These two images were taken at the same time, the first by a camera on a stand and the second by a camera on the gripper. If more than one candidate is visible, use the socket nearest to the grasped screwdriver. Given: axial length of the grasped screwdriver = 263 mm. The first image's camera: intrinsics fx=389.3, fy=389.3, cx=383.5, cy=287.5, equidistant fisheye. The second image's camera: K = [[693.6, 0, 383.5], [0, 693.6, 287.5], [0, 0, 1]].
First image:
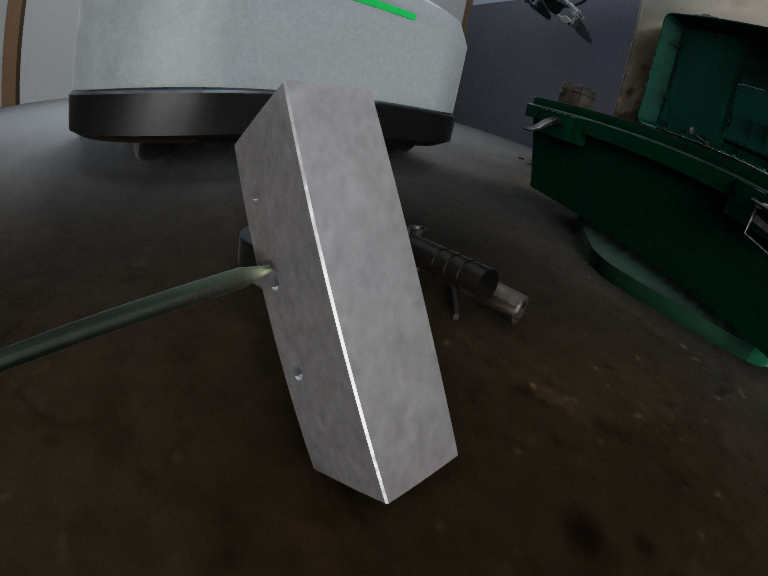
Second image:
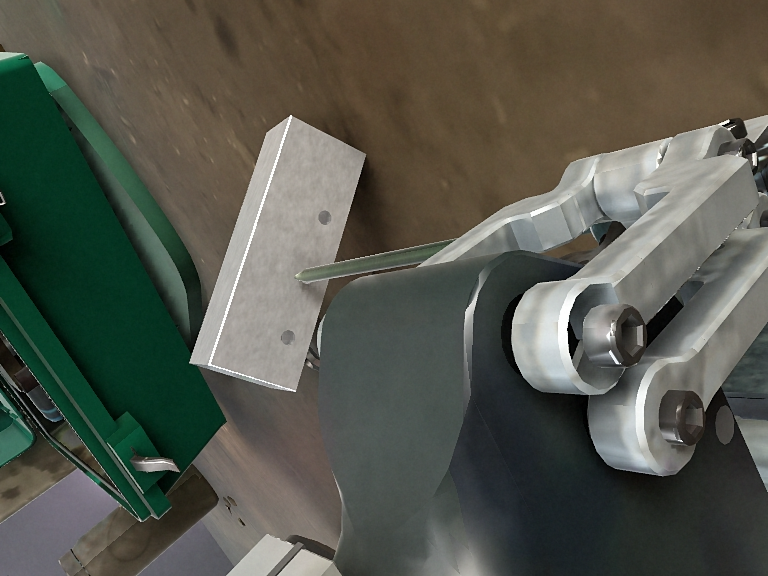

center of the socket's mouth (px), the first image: (273, 279)
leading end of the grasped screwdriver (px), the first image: (270, 268)
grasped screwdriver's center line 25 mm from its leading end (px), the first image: (185, 295)
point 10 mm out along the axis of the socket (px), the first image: (242, 286)
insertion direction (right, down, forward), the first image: [0.75, -0.20, 0.64]
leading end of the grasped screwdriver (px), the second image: (296, 277)
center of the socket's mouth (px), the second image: (307, 276)
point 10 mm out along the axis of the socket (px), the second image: (316, 274)
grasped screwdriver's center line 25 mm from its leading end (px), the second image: (330, 271)
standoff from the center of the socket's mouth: 3 mm
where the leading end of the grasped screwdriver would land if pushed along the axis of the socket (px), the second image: (293, 278)
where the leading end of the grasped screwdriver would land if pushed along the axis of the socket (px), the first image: (279, 267)
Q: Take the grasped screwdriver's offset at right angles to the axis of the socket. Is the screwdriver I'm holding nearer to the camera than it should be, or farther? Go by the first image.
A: It's nearer than it should be.
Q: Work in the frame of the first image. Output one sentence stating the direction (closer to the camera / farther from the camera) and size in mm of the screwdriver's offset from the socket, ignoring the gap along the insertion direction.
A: The screwdriver is 5 mm closer to the camera.
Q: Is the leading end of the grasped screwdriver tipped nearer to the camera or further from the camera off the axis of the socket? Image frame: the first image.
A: nearer
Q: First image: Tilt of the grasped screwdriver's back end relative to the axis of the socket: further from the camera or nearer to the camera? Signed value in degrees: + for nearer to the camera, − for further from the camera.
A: -8
